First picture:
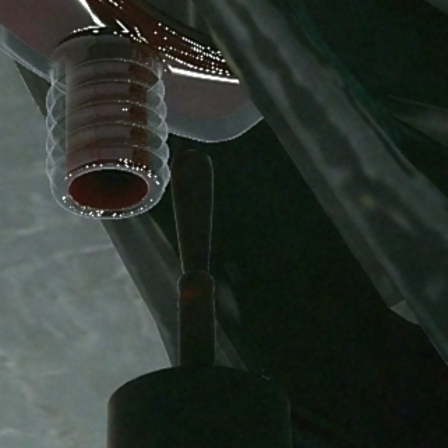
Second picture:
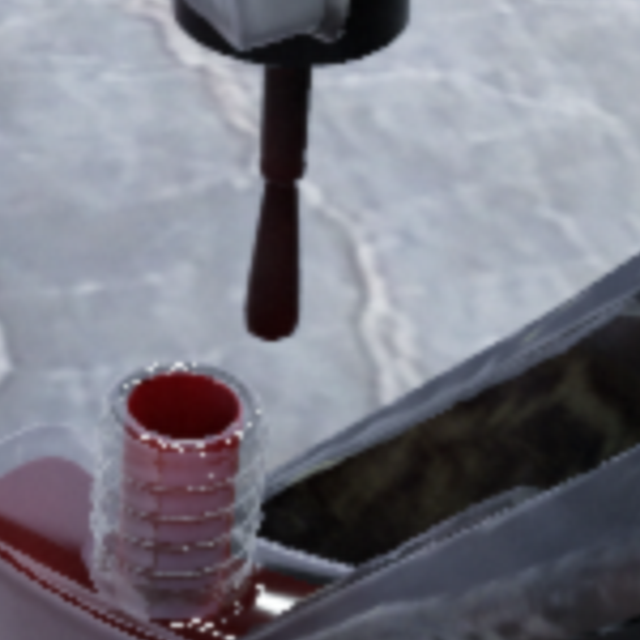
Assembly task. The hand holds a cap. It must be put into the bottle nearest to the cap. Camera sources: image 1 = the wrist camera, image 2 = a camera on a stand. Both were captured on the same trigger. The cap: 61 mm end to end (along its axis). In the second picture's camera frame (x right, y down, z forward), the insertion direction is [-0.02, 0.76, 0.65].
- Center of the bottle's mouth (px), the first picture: [108, 190]
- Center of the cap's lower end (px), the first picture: [191, 157]
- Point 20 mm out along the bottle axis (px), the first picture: [106, 384]
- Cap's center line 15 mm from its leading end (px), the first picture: [194, 300]
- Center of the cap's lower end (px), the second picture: [270, 331]
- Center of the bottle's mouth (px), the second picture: [183, 405]
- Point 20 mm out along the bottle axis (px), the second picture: [195, 155]
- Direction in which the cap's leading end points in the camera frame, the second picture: [-0.01, 0.78, 0.62]
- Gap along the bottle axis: 0.4 mm
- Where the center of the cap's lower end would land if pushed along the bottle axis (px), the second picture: [270, 335]
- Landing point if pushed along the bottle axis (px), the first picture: [191, 154]
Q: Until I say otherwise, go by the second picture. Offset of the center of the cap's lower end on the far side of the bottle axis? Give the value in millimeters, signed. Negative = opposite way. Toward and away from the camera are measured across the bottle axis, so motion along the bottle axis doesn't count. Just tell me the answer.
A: 8.3
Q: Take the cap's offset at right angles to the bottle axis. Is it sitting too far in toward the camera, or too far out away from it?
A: Too far out away from it
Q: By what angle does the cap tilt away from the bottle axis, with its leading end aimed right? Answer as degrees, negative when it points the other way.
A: 1
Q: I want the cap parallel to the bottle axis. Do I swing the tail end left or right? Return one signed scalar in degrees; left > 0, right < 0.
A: -1
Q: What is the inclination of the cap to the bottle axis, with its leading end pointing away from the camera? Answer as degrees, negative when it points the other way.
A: -2
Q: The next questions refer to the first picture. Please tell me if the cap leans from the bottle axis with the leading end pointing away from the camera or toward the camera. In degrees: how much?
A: 2° away
